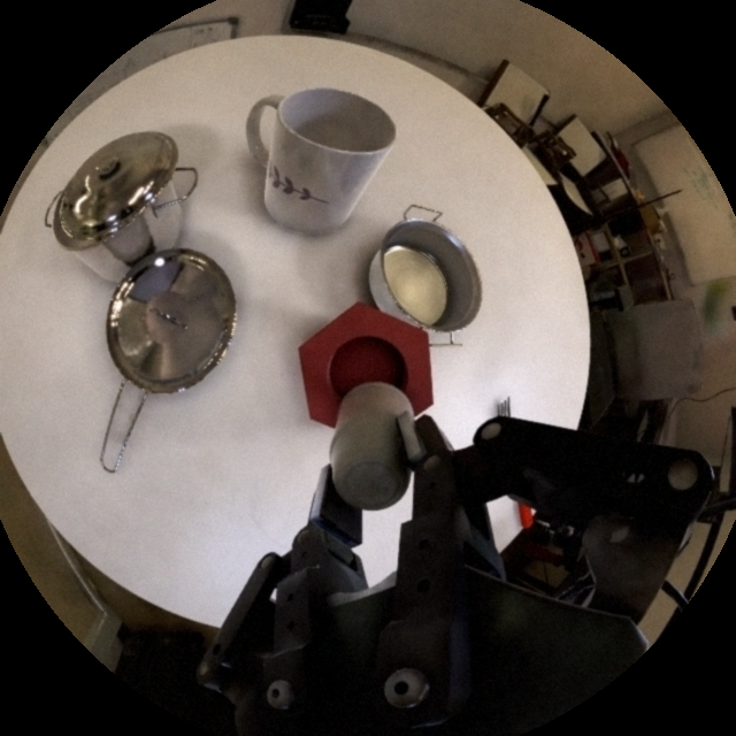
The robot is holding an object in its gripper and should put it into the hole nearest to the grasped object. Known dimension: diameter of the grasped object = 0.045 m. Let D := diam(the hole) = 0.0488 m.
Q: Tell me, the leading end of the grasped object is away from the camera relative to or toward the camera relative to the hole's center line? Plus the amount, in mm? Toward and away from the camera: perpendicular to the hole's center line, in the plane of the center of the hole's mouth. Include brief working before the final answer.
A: Leading end at [375, 418], hole at [367, 377]
Gap along the axis ≈ 5.5 mm
Pushed straight in, it lands at [375, 414]
Its miss has a component of 38.2 px away from the camera
Scale that way ≈ 1.59 px/mm
Offset = 38.2 / 1.59 = 24.0 mm
Answer: Away, 24.0 mm

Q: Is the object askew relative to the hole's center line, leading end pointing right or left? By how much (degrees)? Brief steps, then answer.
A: Leading end at [375, 418]
50 mm back along its center line: [373, 457]
If it were straight, that would be at [380, 459]
The difference has a component of 7.3 px left
At about 2.35 px/mm, that's 7.3 / 2.35 = 3.1 mm
Its tail end leans asin(3.1 / 50) = 4° that way, so its leading end points right
Answer: Right, 4°

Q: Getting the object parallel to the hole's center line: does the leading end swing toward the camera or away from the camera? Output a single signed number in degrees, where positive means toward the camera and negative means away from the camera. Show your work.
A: If it were straight, the object would be seen about 21° from end-on
It's seen about 20° from end-on
Its tail end leans 21 - 20 = 1° toward the camera, so its leading end points away from the camera
Answer: 1

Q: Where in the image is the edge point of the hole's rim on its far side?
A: [371, 415]

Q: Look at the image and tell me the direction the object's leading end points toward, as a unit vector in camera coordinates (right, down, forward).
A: [0.05, -0.16, 0.99]
